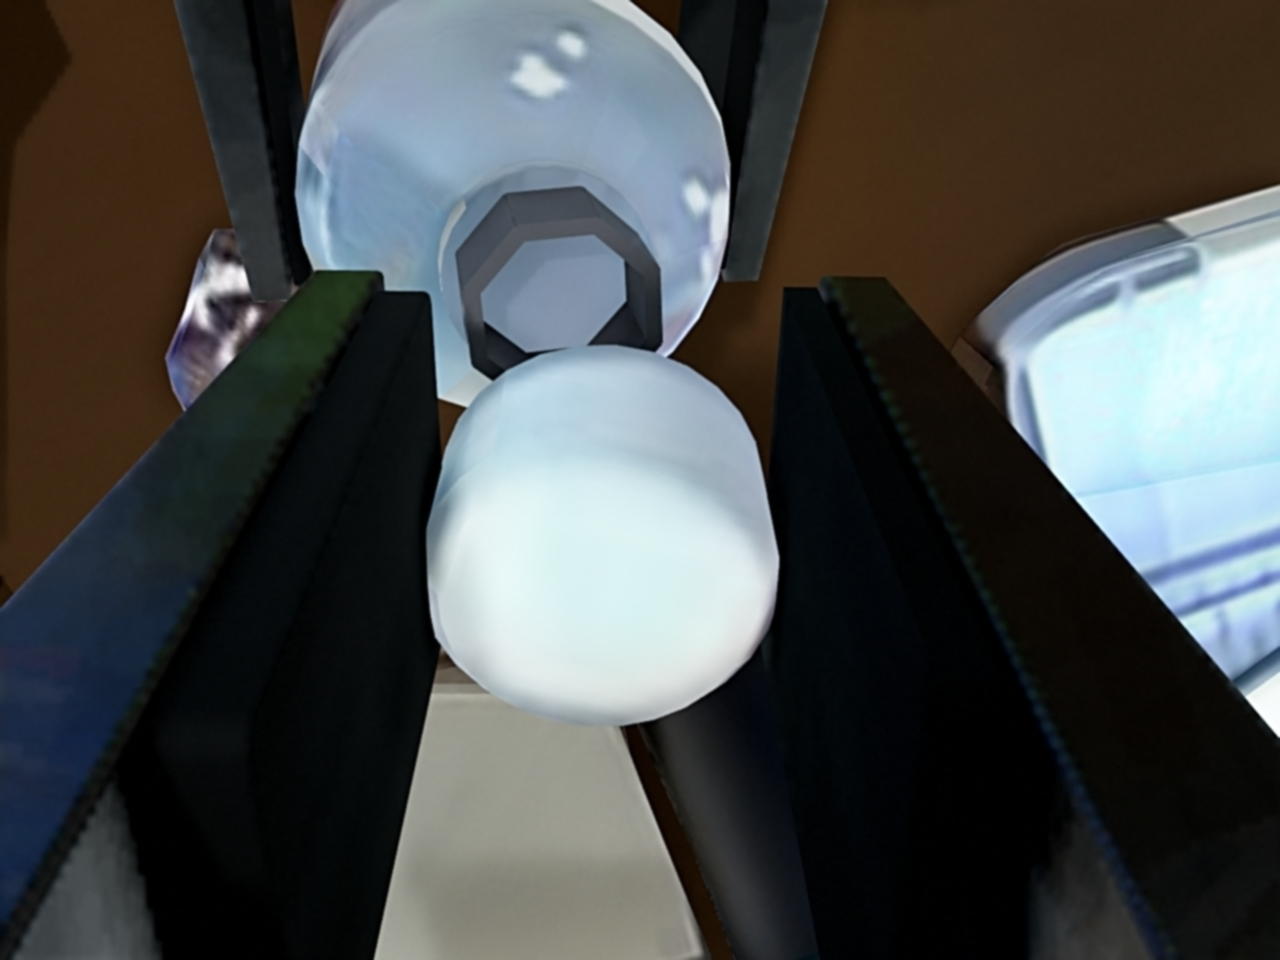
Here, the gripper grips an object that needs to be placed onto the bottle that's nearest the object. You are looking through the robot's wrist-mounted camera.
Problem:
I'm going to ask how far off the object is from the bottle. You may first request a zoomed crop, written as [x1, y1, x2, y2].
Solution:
[250, 190, 990, 930]
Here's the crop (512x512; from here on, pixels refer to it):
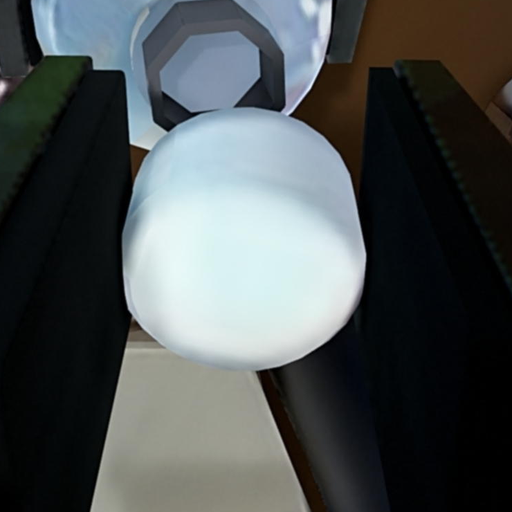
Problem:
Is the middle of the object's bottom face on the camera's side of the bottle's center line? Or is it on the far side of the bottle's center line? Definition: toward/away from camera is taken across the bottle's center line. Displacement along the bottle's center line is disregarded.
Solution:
Far side
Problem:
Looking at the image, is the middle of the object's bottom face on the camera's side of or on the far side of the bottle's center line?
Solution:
Far side
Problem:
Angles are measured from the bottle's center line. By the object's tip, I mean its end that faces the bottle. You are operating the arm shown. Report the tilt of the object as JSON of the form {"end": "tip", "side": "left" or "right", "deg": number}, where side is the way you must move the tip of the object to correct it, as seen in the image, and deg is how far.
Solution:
{"end": "tip", "side": "left", "deg": 10.7}
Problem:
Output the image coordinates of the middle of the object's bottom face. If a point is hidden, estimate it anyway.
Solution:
(243, 208)
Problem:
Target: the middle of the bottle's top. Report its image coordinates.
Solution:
(218, 88)
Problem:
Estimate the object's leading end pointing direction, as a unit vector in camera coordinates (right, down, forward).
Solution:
[-0.01, -0.51, 0.86]
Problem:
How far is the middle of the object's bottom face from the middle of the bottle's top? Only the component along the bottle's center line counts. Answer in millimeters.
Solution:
20 mm
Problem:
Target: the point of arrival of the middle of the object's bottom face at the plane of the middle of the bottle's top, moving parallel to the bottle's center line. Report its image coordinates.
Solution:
(214, 126)
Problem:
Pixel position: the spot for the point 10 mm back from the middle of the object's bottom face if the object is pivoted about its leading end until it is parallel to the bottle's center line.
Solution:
(263, 263)
